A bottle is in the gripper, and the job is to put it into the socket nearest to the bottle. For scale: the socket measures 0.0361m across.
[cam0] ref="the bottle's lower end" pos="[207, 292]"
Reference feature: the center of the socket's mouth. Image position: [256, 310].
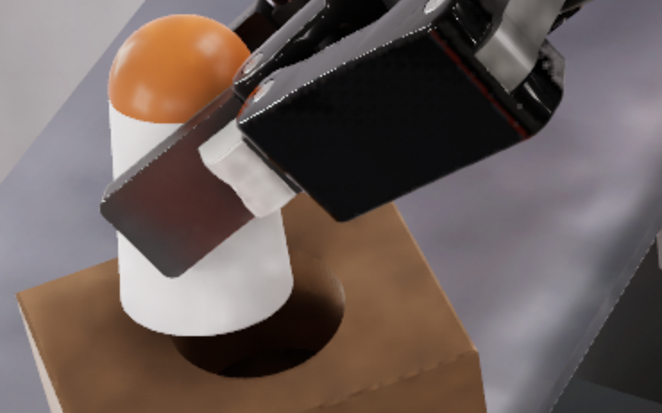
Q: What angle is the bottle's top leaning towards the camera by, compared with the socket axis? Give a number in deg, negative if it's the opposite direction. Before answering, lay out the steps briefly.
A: Bottom at [207, 292]
50 mm back along its center line: [181, 70]
If it were straight, that would be at [163, 111]
The difference has a component of 43.4 px further from the camera
At about 3.48 px/mm, that's 43.4 / 3.48 = 12.5 mm
Its top leans asin(12.5 / 50) = 14° that way, so its bottom points nearer to the camera
=> -14
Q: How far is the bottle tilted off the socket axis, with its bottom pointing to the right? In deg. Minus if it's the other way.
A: -6
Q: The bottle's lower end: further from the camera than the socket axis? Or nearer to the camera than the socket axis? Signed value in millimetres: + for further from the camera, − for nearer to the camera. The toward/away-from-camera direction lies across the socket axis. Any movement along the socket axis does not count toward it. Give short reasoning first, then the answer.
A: Bottom at [207, 292], socket at [256, 310]
Gap along the axis ≈ 4.9 mm
Pushed straight in, it lands at [211, 308]
Its miss has a component of 12.4 px further from the camera
Scale that way ≈ 3.55 px/mm
Offset = 12.4 / 3.55 = 3.5 mm
=> +3.5
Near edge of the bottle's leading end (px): [219, 336]
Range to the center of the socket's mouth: 59.2 cm
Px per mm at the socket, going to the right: 5.0
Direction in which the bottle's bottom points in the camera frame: [0.09, 0.86, 0.51]
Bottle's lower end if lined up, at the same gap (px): [252, 294]
